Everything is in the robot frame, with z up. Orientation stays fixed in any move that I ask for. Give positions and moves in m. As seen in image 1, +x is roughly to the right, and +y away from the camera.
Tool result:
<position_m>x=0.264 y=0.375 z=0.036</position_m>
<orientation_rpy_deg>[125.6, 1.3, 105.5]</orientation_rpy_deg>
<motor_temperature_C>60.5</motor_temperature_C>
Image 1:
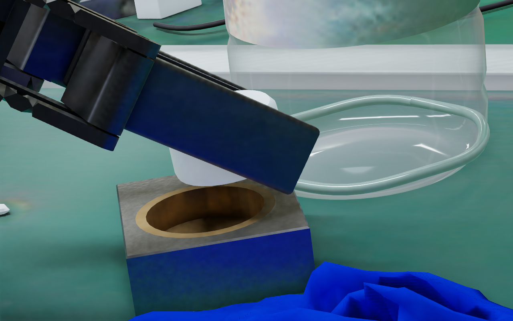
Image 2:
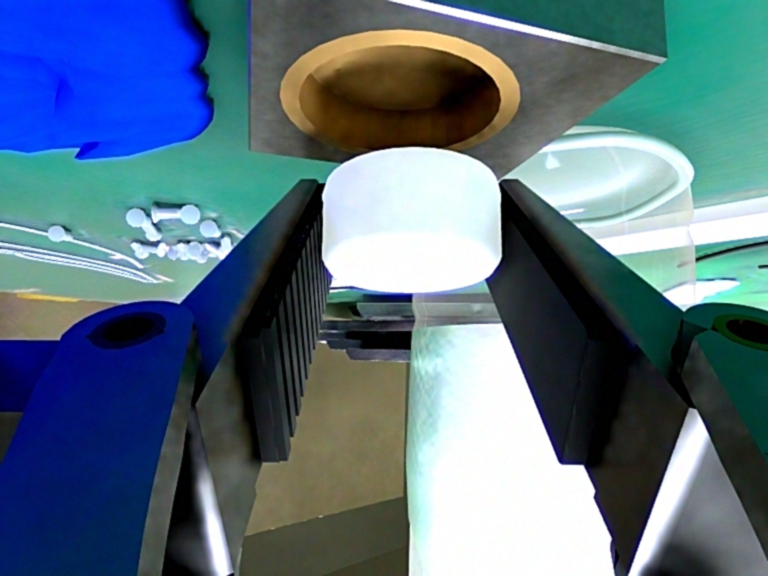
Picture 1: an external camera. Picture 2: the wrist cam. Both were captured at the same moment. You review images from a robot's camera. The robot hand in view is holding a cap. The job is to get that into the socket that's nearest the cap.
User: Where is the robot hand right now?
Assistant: x=0.264 y=0.375 z=0.036
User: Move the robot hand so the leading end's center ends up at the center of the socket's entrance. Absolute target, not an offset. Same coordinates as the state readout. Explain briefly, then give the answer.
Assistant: Now at x=0.264 y=0.375 z=0.036
Move by x=-0.011 y=-0.006 z=-0.012
x: 0.264 - 0.011 = 0.253
y: 0.375 - 0.006 = 0.369
z: 0.036 - 0.012 = 0.024
Final answer: x=0.253 y=0.369 z=0.024
